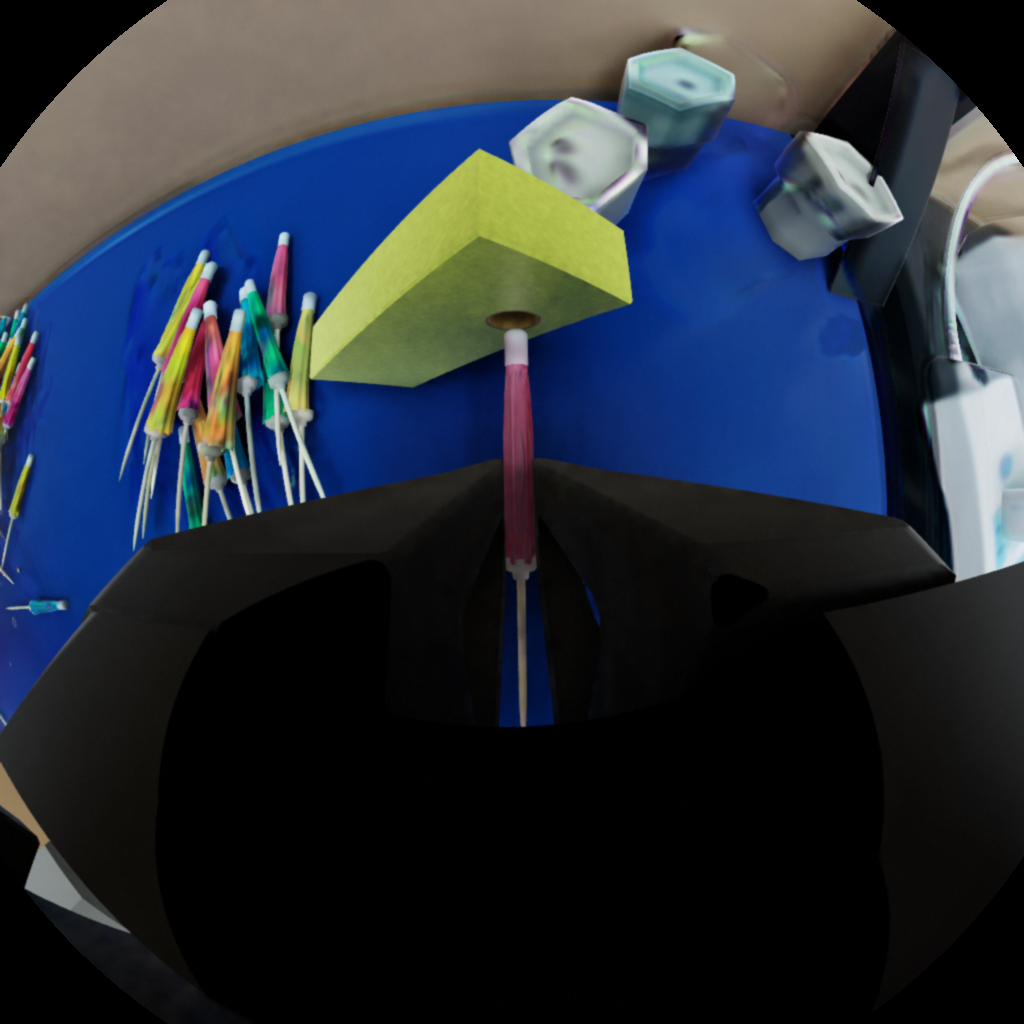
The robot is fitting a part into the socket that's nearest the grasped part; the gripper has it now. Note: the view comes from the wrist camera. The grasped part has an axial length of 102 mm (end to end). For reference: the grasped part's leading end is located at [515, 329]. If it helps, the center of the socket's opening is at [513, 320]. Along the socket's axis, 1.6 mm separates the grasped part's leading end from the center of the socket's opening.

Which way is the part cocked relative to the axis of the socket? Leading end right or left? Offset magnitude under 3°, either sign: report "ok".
ok
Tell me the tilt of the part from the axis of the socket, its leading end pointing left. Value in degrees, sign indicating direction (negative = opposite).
0
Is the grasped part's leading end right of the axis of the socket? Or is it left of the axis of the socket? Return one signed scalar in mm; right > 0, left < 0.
+0.5
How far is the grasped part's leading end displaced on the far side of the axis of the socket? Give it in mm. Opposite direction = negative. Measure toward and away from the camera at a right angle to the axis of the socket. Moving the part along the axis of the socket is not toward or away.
+1.7
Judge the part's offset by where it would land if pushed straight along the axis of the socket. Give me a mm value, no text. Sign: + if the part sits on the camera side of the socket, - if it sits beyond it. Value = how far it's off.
-1.7
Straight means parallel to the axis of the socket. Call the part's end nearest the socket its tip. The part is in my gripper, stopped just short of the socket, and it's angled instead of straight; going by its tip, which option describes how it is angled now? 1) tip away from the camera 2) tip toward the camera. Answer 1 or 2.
2
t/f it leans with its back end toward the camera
false
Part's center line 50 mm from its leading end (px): [520, 555]
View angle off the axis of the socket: 68°
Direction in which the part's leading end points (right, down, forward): [-0.02, -0.99, -0.16]
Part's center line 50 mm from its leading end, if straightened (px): [522, 559]
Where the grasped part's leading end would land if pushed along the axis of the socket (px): [515, 323]
